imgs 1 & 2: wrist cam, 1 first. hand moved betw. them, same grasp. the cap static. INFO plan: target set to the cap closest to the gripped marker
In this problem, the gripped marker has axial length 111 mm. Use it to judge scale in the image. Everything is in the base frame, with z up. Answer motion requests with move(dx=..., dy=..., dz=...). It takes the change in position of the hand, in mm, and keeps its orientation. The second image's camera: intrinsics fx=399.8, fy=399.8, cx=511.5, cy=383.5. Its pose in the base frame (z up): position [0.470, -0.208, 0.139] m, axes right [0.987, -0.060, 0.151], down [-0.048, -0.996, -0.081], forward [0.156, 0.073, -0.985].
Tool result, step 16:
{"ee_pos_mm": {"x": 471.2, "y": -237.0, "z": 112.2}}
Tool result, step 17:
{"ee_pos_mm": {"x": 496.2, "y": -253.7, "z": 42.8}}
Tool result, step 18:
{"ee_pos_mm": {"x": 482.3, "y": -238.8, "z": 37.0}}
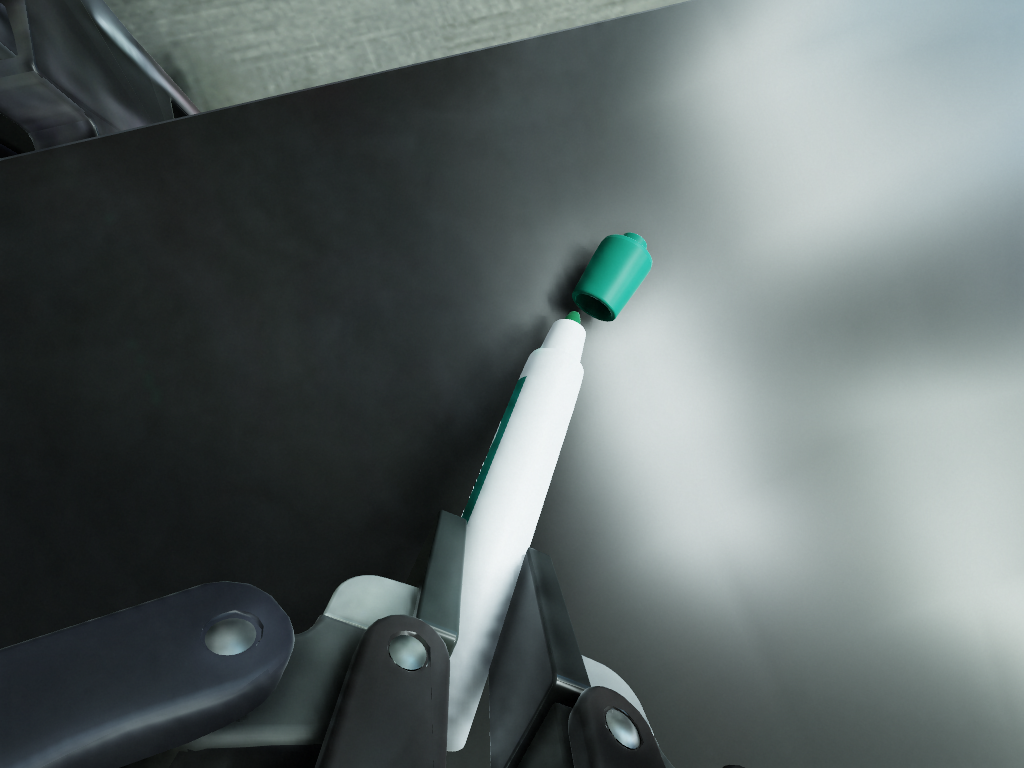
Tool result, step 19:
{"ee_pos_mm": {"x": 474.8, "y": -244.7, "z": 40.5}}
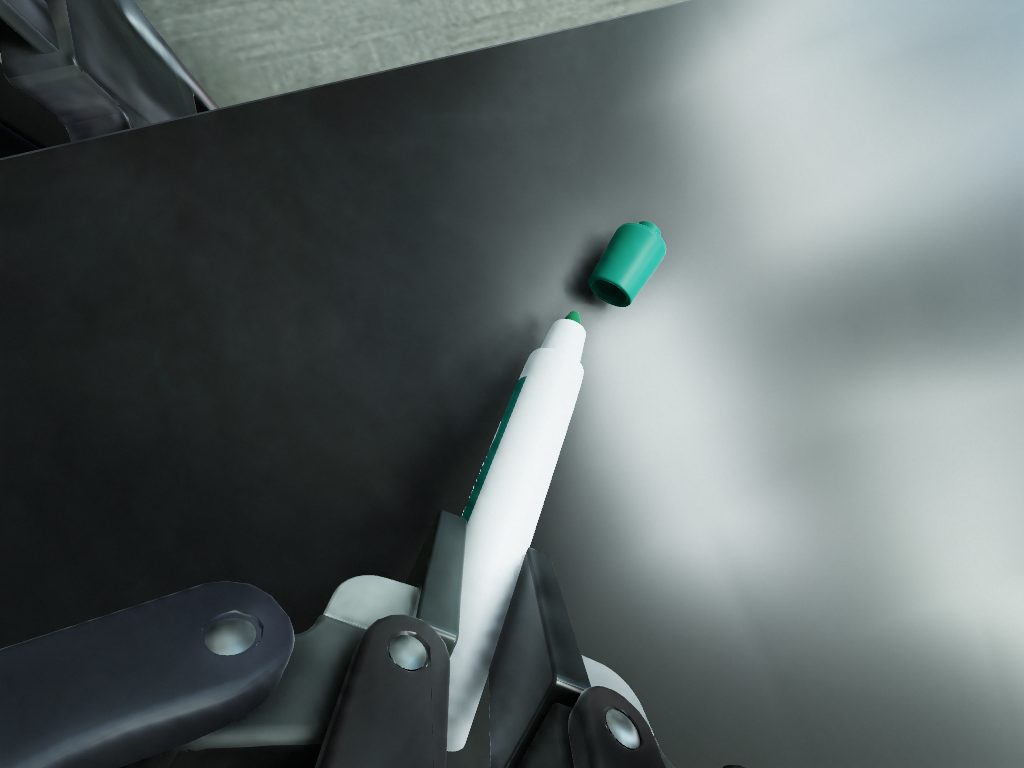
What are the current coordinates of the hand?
{"x": 474.8, "y": -244.7, "z": 40.5}
